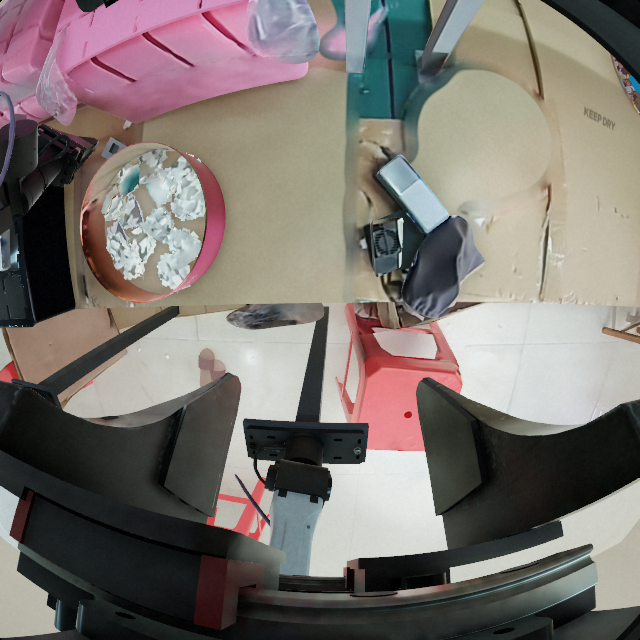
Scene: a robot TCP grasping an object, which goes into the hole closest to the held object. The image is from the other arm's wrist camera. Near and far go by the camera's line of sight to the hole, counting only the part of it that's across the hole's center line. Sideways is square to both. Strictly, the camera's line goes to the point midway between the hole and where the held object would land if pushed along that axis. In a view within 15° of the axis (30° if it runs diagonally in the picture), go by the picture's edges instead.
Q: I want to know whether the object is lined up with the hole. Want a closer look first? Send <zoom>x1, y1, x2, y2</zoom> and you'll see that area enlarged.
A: <zoom>40, 90, 140, 190</zoom>
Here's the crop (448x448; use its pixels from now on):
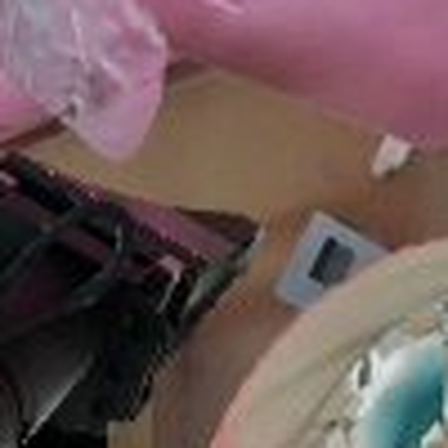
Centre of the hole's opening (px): (332, 264)
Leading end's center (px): (241, 246)
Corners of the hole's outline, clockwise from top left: (328, 235), (358, 253), (336, 294), (307, 275)
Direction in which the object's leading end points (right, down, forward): [0.06, -0.30, 0.95]
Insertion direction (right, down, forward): [0.05, -0.29, 0.96]
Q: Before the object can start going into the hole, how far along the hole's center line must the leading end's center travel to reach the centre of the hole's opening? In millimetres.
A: Can't tell exactly at this size: probably 40 to 110 mm. A closer look would settle it.
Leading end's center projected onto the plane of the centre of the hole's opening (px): (326, 267)
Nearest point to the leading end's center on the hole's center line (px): (247, 242)
